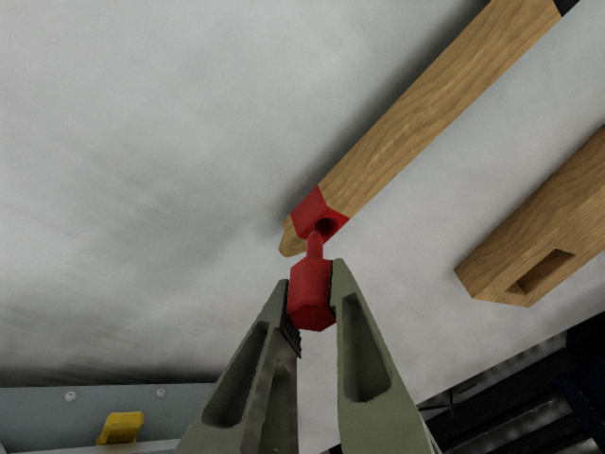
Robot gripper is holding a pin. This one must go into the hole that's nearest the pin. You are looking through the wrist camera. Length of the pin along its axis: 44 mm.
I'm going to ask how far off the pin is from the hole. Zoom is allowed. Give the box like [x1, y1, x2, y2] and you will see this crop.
[270, 170, 380, 280]
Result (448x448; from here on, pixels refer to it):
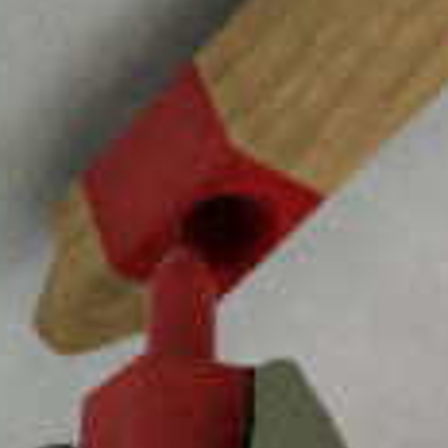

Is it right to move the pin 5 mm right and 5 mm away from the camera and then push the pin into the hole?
Not yet. Tilt the pin's tail end 14.9° right and 7.6° away from the camera, pivoting on its leading end. Then make that move, and guide it straight in.

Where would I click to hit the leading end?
(182, 253)

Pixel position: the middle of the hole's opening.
(222, 235)

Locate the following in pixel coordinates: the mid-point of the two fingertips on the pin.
(174, 439)

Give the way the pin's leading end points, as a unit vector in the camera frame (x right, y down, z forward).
[0.04, -0.67, 0.74]

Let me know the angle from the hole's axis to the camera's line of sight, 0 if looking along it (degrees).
48.0°

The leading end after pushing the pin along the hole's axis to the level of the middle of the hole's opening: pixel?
(170, 221)

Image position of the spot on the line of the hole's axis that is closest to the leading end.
(235, 267)

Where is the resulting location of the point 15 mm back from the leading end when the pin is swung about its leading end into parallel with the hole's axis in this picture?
(223, 359)
